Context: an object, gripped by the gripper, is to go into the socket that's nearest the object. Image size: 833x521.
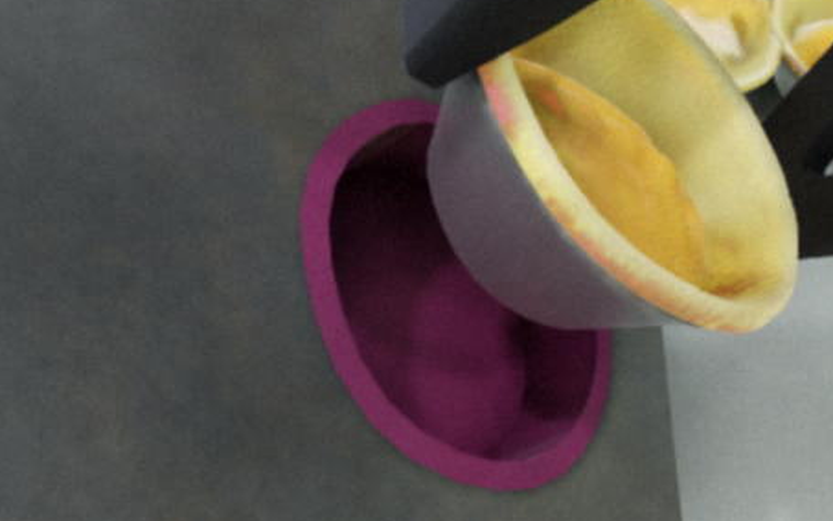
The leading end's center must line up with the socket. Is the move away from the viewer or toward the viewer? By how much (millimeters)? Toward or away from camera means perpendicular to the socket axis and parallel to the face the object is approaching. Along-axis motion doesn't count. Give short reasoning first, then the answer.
Leading end at [525, 220], socket at [484, 283]
Gap along the axis ≈ 6.8 mm
Pushed straight in, it lands at [487, 241]
Its miss has a component of 23.2 px away from the viewer
Scale that way ≈ 4.93 px/mm
Offset = 23.2 / 4.93 = 4.7 mm
So: 4.7 mm toward

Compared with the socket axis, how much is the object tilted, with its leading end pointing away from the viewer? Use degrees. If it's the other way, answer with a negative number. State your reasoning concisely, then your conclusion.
If it were straight, the object would be seen about 55° from end-on
It's seen about 55° from end-on
Its rear end leans 55 - 55 = 0°
So: 0

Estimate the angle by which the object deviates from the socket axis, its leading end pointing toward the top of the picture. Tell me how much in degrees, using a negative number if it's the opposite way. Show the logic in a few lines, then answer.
Leading end at [525, 220]
20 mm back along its center line: [638, 135]
If it were straight, that would be at [650, 152]
The difference has a component of 20.8 px toward the top of the picture
At about 8.67 px/mm, that's 20.8 / 8.67 = 2.4 mm
Its rear end leans asin(2.4 / 20) = 7° that way, so its leading end points toward the bottom of the picture
So: -7
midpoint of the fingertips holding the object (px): [599, 150]
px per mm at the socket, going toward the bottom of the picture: 7.9
